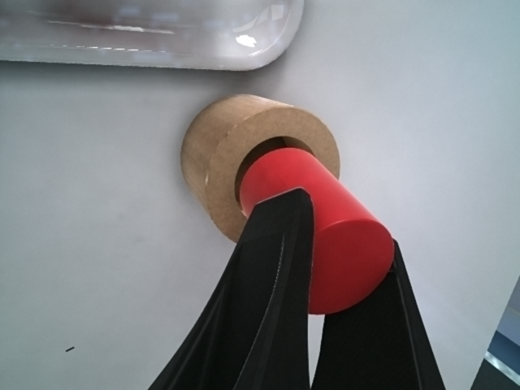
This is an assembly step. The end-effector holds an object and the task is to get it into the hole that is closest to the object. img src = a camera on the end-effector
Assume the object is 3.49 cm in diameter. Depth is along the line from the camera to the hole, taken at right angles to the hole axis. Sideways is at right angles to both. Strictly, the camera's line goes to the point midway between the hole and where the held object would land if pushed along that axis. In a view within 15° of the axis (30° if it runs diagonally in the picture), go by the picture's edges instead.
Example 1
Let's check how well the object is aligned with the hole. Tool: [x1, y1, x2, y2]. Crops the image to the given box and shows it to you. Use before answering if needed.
[150, 70, 430, 350]
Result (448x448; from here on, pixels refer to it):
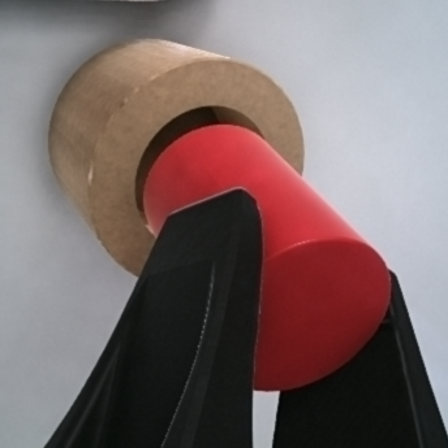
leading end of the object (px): (211, 189)
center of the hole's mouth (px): (205, 180)
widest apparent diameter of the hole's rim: 151 px
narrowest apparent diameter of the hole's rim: 126 px
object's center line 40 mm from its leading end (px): (282, 290)
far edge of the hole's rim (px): (253, 213)
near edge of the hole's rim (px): (150, 141)
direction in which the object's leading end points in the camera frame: [-0.28, -0.49, 0.83]
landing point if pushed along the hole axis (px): (189, 174)
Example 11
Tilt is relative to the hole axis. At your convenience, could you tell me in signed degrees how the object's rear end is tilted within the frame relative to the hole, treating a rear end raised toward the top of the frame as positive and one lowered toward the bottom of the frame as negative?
-11.3°
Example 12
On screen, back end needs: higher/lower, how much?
Higher, 11.3°
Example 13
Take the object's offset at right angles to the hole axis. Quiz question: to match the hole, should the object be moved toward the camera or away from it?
Away from it
